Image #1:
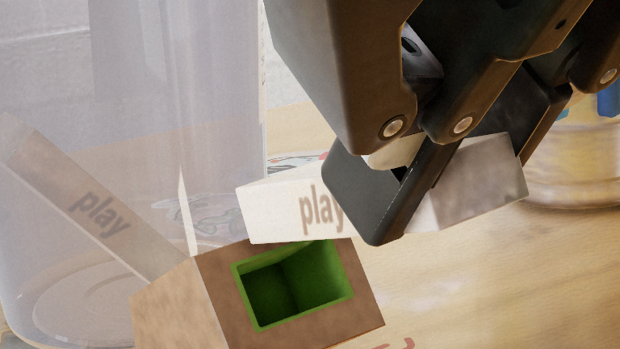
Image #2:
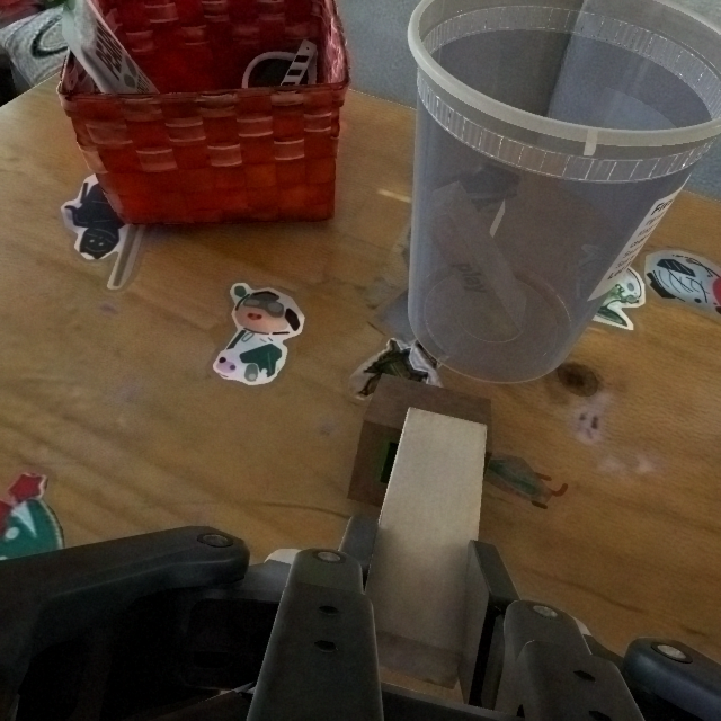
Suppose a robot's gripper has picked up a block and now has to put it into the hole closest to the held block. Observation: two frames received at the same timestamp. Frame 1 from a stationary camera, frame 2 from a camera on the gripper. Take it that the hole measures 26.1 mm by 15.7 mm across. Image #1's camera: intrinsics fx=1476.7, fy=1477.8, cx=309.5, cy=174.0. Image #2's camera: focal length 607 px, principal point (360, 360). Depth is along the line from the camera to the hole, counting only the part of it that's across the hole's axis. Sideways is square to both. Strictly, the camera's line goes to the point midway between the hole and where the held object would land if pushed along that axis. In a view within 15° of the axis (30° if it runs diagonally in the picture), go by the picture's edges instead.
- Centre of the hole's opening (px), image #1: (293, 280)
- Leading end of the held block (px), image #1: (284, 201)
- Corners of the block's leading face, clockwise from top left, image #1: (233, 188), (317, 160), (332, 214), (250, 245)
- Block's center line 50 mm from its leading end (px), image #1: (402, 188)
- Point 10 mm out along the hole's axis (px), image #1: (311, 270)
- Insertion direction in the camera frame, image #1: [-0.44, 0.29, 0.85]
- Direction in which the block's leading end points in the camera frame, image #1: [-0.52, 0.07, 0.85]
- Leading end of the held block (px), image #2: (443, 432)
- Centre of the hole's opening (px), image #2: (421, 471)
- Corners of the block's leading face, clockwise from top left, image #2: (408, 405), (487, 424), (477, 457), (401, 439)
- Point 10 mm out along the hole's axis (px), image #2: (419, 487)
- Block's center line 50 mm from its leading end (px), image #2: (421, 560)
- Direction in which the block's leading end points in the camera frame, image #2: [0.22, -0.53, 0.82]
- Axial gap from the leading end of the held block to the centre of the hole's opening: 4.6 mm
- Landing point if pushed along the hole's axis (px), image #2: (444, 425)
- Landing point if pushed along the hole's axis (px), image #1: (276, 207)

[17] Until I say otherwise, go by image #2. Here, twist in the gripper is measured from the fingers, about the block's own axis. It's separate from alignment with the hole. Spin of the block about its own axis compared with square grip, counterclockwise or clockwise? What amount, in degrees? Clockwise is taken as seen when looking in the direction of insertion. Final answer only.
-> Counterclockwise, 1°

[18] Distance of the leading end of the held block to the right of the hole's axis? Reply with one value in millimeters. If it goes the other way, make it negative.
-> +4.8

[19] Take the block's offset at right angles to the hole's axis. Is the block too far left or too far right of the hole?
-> right

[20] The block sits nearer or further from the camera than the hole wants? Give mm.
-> Nearer, 17.9 mm.

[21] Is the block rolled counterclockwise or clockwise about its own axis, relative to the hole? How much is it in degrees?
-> Counterclockwise, 1°

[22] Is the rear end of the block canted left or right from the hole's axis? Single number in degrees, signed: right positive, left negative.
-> -1

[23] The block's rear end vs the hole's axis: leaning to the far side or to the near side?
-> Far side

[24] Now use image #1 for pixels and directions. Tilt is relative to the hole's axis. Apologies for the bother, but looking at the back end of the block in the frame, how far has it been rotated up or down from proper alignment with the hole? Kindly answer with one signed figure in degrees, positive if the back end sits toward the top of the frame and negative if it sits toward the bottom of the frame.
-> -13°

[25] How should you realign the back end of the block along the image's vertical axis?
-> Tilt it up
